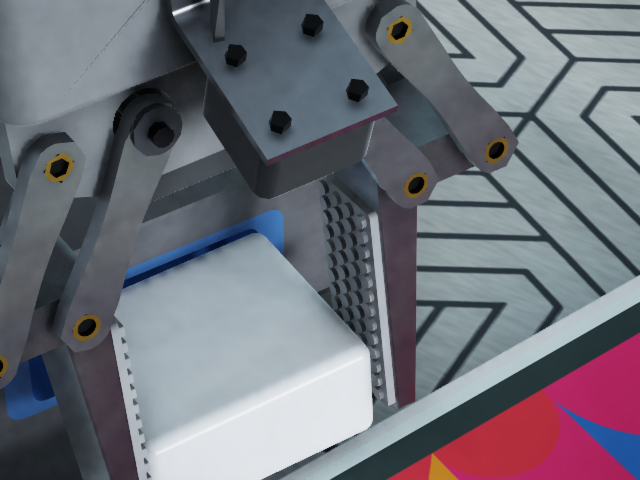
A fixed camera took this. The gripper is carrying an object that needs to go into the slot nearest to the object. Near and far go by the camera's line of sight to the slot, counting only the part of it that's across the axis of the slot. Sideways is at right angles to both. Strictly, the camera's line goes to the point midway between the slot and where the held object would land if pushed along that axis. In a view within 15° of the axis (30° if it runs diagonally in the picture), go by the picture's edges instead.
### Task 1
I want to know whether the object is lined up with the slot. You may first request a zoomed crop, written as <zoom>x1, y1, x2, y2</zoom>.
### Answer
<zoom>0, 90, 390, 480</zoom>
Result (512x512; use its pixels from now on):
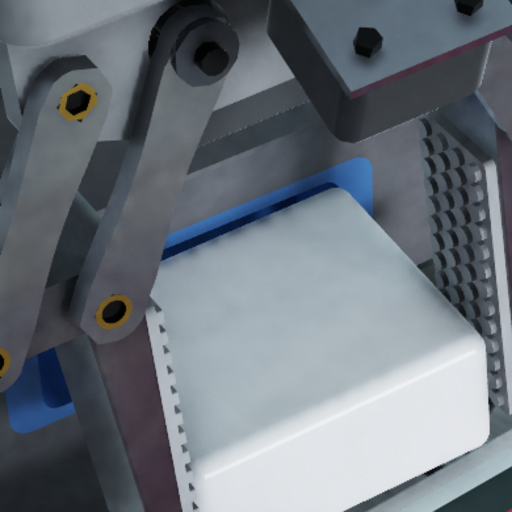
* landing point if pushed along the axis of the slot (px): [199, 282]
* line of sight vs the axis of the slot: 52°
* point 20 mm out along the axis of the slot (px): [244, 368]
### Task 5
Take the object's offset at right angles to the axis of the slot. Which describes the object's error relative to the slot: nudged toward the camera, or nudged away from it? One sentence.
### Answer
It's nudged toward the camera.
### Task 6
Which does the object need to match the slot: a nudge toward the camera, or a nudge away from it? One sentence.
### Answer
It needs a nudge away from the camera.
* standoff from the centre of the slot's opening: 2.3 mm
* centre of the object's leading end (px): [205, 291]
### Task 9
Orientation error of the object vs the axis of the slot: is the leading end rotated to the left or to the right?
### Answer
left
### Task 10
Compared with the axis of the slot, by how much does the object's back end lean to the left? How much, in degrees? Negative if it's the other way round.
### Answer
-3
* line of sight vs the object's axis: 47°
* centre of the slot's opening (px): [192, 295]
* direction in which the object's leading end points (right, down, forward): [-0.52, -0.54, 0.66]
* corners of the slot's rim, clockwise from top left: [30, 304], [339, 177], [342, 286], [45, 413]
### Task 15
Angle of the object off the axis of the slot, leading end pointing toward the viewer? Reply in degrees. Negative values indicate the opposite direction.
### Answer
-5
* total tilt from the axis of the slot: 6°
